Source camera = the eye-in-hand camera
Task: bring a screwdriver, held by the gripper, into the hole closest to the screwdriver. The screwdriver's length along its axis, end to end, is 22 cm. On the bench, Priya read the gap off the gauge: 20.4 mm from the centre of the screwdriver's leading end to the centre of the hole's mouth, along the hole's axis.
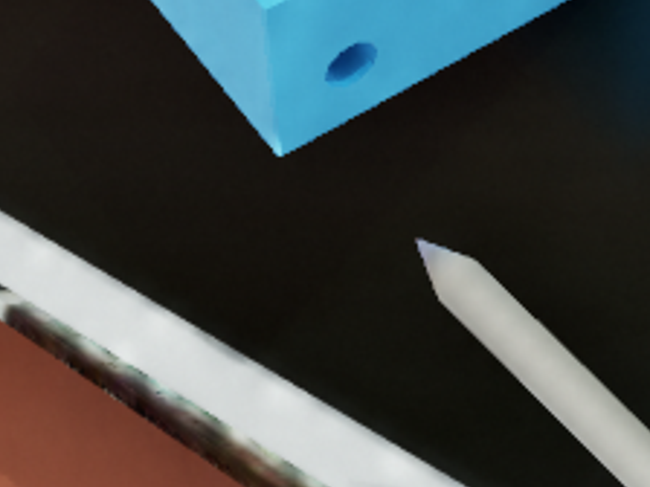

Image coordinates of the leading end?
[414, 237]
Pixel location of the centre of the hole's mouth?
[351, 65]
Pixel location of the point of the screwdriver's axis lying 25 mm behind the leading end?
[604, 426]
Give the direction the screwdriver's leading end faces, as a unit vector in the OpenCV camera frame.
[-0.69, -0.63, 0.37]
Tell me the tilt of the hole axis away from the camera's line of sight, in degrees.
59 degrees
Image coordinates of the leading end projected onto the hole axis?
[477, 213]
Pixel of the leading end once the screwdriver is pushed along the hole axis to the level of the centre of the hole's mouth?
[288, 85]
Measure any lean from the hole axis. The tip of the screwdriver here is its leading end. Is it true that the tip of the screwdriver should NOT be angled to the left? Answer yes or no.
yes
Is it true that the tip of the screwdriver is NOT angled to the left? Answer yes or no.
no
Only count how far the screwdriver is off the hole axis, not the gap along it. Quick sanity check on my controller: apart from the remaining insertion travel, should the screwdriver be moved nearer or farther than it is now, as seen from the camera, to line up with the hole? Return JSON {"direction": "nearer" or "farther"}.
{"direction": "farther"}
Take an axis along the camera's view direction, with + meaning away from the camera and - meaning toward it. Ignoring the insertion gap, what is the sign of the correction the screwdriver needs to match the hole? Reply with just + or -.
+
